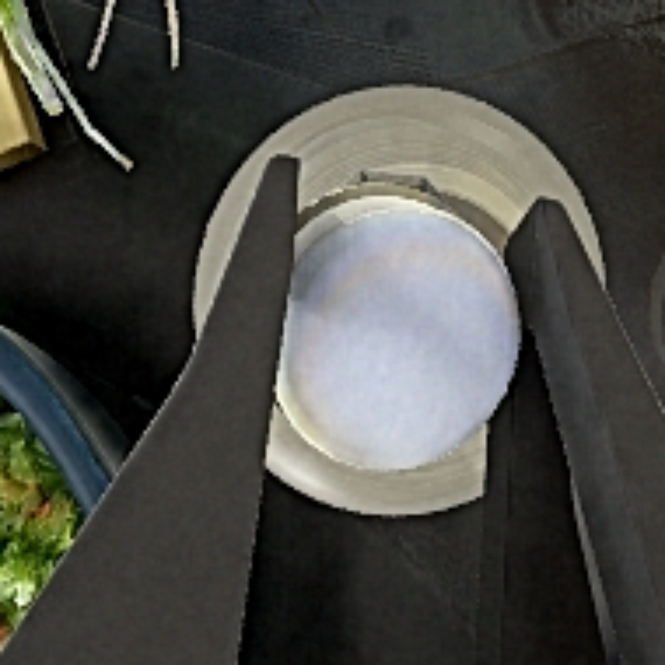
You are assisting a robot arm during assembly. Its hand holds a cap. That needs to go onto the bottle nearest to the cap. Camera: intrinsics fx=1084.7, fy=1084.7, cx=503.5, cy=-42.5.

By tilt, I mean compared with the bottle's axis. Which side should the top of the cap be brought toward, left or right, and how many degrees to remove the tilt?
Left, 13°
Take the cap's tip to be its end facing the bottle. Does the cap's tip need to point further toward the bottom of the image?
Yes
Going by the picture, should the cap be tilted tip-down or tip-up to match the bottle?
tip-down
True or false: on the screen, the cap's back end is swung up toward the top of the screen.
False
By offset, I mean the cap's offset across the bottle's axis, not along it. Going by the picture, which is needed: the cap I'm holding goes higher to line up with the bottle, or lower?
higher
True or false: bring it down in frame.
False
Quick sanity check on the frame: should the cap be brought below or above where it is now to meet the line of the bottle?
Above
